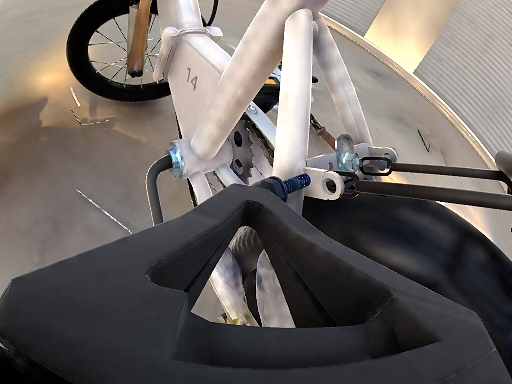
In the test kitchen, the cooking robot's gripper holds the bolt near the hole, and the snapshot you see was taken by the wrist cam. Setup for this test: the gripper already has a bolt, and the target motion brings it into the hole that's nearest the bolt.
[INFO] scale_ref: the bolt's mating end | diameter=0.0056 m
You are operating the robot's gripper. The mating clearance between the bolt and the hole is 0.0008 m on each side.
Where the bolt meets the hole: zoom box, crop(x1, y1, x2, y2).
crop(260, 140, 360, 240)
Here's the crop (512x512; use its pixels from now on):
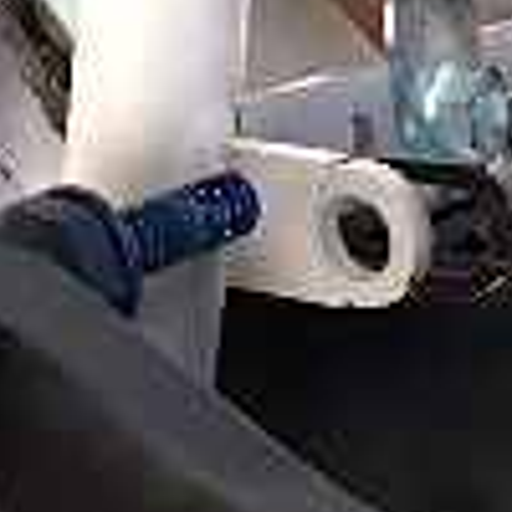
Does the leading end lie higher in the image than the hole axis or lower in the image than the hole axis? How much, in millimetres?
6.6 mm higher
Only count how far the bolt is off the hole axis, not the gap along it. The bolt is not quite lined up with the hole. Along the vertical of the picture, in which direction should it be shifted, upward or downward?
Downward
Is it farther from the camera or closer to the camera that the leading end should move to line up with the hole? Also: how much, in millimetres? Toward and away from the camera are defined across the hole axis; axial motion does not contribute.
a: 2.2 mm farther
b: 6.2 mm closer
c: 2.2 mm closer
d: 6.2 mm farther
b
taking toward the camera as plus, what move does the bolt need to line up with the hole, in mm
+6.2 mm
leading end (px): x=233, y=203
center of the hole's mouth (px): x=354, y=238
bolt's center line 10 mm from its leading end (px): x=150, y=235
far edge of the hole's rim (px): x=323, y=250
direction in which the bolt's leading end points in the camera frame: [0.77, -0.28, 0.57]
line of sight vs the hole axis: 38 degrees
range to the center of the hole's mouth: 10.3 cm
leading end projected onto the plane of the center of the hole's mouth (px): x=272, y=188
